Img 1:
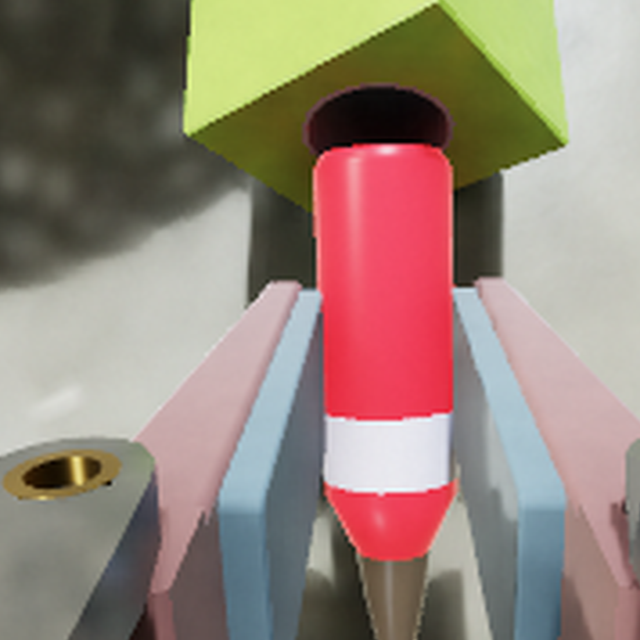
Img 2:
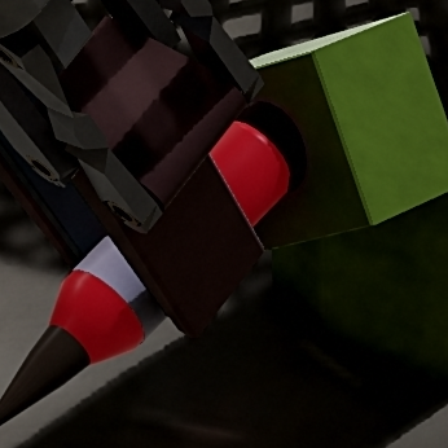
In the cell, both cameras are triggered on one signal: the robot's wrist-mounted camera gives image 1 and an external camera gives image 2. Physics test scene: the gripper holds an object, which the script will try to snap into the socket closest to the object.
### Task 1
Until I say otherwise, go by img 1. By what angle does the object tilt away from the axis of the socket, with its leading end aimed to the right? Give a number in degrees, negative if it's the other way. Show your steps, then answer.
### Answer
Leading end at (381, 153)
50 mm back along its center line: (393, 532)
If it were straight, that would be at (391, 550)
The difference has a component of 2.4 px to the right
At about 8.27 px/mm, that's 2.4 / 8.27 = 0.3 mm
Its tail end leans asin(0.3 / 50) = 0° that way
So: 0
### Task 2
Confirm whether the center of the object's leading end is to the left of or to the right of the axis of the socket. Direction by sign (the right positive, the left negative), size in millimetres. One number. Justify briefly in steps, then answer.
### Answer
Leading end at (381, 153), socket at (378, 133)
Gap along the axis ≈ 3.4 mm
Pushed straight in, it lands at (380, 130)
Its miss has a component of 2.8 px to the right
Scale that way ≈ 7.75 px/mm
Offset = 2.8 / 7.75 = 0.4 mm
So: 0.4
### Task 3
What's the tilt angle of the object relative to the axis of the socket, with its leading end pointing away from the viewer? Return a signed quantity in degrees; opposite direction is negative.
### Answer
-27
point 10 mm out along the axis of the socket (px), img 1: (379, 200)
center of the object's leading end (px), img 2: (257, 152)
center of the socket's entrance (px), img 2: (268, 149)
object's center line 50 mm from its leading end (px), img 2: (76, 337)
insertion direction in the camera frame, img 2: [0.68, -0.28, 0.67]
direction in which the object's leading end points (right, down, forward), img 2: [0.65, -0.65, 0.39]
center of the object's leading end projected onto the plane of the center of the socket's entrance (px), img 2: (270, 147)
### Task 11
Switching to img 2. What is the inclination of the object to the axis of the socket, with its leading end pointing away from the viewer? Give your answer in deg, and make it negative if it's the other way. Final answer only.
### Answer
-18
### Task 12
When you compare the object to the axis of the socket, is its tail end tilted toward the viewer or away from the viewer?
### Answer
away
